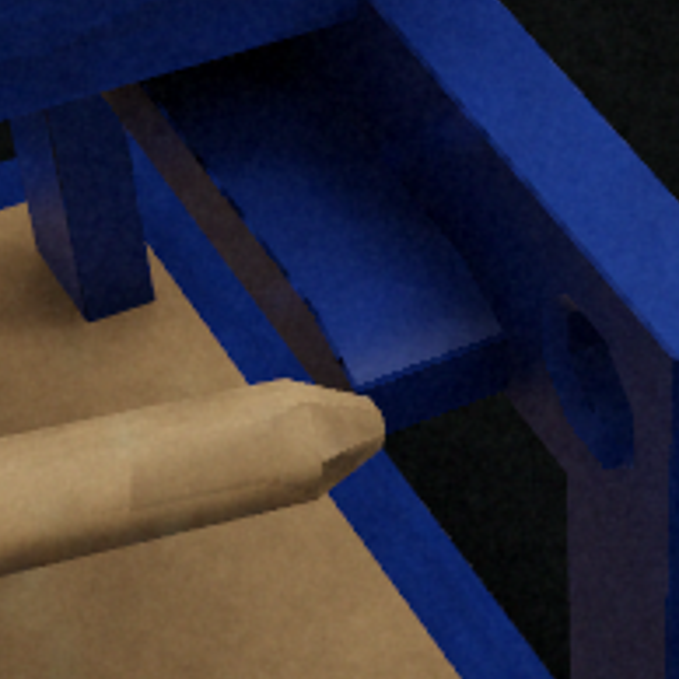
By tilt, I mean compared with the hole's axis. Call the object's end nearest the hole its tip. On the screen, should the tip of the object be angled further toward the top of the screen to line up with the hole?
Yes

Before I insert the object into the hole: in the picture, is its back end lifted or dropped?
Lifted

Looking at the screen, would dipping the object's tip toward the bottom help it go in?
No

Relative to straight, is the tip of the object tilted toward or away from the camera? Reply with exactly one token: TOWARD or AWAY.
AWAY

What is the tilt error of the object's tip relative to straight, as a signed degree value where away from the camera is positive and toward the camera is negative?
+10°

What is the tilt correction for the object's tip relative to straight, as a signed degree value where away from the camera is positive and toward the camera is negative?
-10°

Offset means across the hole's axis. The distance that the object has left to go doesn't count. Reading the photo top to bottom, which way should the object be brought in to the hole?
Toward the bottom

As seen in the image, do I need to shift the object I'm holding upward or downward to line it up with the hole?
downward

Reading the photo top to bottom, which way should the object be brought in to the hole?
Toward the bottom

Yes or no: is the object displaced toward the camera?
No

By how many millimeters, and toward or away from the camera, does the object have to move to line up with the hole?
7.2 mm toward the camera.
